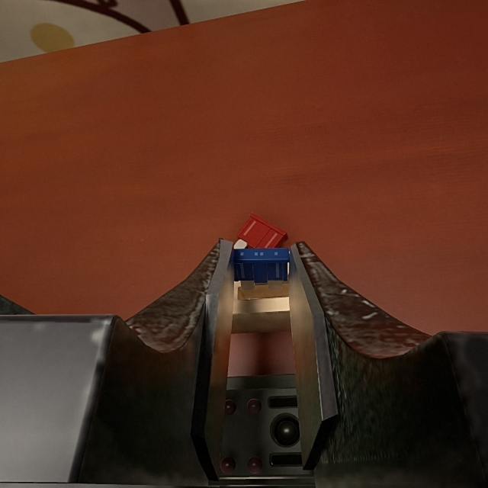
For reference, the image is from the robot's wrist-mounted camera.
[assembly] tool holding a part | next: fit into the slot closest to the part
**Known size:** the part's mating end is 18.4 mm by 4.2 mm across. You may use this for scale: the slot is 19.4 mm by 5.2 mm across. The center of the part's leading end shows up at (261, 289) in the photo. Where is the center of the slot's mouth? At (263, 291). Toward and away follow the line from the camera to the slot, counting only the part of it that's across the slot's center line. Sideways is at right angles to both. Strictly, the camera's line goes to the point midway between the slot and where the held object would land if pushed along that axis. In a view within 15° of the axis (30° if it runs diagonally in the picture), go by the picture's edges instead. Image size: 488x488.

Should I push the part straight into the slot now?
No. Tilt the part's top 11 degrees left and 8 degrees closer to the camera, pivoting on its leading end. Then guide it straight in.

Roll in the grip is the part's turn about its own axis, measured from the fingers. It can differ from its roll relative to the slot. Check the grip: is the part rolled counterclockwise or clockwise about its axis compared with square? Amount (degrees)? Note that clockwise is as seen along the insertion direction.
Clockwise, 1 degree

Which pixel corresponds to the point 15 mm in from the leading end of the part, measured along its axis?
(259, 262)

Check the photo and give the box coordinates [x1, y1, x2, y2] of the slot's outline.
[237, 283, 291, 300]

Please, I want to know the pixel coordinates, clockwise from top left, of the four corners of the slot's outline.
(237, 286), (290, 283), (291, 296), (237, 300)

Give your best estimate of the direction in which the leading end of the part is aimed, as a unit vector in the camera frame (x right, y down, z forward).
[0.07, 0.65, 0.76]

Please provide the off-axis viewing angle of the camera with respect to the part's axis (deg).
35 degrees

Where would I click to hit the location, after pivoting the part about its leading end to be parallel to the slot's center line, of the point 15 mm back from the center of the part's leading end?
(253, 271)

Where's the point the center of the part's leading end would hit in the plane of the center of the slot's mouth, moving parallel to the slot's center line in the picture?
(262, 291)

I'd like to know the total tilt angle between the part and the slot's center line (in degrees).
14 degrees
